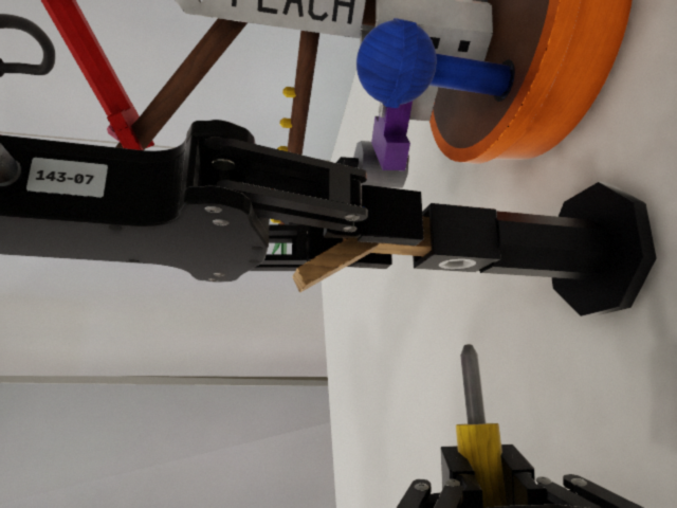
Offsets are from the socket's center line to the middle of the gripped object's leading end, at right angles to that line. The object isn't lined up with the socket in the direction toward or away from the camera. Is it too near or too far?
Too far
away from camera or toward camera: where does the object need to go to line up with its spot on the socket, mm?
toward camera, 5.9 mm
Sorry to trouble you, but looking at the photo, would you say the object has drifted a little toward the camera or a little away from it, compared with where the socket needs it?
away
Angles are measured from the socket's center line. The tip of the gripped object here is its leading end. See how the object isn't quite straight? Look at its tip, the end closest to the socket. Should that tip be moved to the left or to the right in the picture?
Right
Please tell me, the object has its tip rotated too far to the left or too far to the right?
Too far to the left.
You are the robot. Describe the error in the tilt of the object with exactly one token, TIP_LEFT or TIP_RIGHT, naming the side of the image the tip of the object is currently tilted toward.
TIP_LEFT
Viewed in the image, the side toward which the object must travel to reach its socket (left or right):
Left
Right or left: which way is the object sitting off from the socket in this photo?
right
